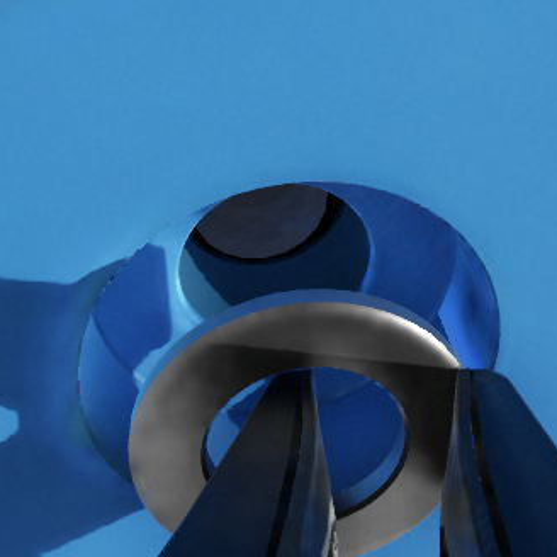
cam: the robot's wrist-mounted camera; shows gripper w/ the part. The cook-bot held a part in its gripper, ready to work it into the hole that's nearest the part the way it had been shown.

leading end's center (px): (304, 425)
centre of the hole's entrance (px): (296, 364)
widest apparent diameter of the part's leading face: 344 px
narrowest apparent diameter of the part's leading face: 259 px
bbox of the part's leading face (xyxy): [129, 285, 470, 549]
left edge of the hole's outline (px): (83, 415)
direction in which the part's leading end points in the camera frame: [-0.15, -0.39, 0.91]
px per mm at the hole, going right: 10.6
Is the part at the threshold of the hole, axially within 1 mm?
no
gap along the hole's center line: 8.3 mm
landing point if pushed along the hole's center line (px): (291, 361)
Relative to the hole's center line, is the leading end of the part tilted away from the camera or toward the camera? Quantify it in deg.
away, 1 degree
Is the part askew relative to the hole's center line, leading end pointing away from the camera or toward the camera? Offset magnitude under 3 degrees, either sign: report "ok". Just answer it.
ok
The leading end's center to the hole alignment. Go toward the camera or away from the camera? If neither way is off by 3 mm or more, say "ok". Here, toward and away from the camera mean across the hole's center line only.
ok
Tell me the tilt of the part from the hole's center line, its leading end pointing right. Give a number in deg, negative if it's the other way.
3
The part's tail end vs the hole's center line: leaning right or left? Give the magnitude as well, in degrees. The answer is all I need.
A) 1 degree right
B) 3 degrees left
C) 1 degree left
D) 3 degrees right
B
